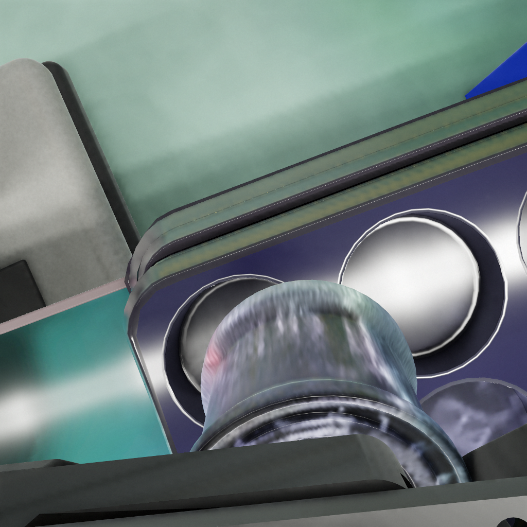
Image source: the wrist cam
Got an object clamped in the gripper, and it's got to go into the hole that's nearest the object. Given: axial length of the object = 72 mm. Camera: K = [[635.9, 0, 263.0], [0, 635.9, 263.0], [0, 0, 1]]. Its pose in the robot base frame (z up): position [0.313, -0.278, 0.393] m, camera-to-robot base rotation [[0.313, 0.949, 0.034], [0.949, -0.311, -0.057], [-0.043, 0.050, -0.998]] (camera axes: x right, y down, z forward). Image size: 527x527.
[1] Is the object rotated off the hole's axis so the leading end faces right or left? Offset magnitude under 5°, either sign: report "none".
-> none
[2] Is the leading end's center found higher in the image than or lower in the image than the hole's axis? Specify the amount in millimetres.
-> 7.8 mm higher
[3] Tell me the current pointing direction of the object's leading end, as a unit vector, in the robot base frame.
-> [-0.28, 0.06, -0.96]
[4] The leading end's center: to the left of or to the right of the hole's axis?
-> right
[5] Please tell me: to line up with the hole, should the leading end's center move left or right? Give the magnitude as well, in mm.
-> 26.4 mm left
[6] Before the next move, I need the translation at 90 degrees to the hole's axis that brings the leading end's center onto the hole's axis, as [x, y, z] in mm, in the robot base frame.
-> [-0.9, -27.5, 0.0]
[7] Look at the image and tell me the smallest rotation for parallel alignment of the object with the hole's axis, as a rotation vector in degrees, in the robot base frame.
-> [-3, -16, 0]
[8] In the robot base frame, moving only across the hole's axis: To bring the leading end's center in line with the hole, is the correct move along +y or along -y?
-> -y
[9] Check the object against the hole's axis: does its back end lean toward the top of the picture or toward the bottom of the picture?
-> down
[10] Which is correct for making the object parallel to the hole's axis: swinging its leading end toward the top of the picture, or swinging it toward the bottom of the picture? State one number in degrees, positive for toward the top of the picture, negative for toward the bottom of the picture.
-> -16.5
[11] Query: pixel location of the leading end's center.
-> (306, 374)
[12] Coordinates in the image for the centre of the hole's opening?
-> (244, 356)
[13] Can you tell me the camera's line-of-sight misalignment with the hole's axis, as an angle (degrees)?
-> 12.0
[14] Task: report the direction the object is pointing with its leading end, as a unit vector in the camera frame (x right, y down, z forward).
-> [0.01, -0.33, 0.94]
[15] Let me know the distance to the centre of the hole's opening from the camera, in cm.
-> 29.2 cm
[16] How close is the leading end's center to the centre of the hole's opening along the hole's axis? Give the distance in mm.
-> Unclear when looking along the axis: roughly 53 to 83 mm. A side view would settle it.
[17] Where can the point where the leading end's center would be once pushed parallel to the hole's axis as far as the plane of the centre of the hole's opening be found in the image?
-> (303, 339)
